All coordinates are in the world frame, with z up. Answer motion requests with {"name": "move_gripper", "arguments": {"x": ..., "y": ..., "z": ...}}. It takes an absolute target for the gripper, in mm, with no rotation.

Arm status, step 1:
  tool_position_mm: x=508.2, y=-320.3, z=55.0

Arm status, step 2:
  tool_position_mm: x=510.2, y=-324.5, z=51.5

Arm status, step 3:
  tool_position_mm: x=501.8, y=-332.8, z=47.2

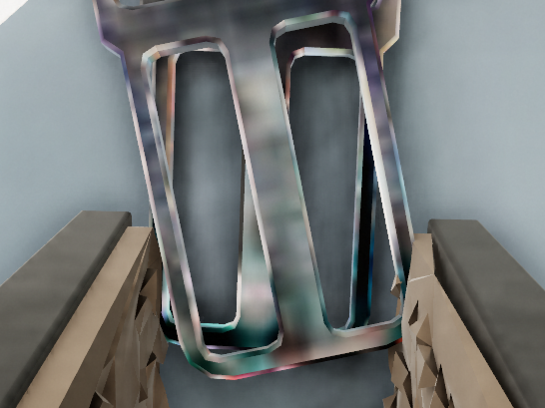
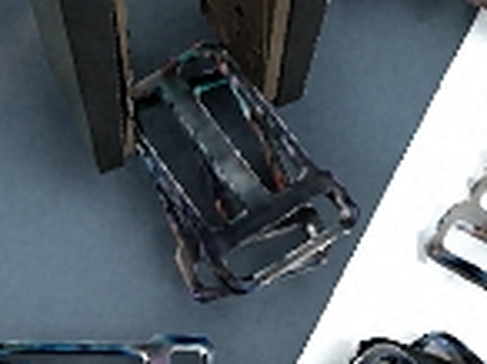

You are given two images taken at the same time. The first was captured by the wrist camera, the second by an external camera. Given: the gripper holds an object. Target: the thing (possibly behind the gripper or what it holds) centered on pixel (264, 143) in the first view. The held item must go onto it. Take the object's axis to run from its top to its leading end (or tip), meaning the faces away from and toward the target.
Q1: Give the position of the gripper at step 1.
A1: x=508.2, y=-320.3, z=55.0
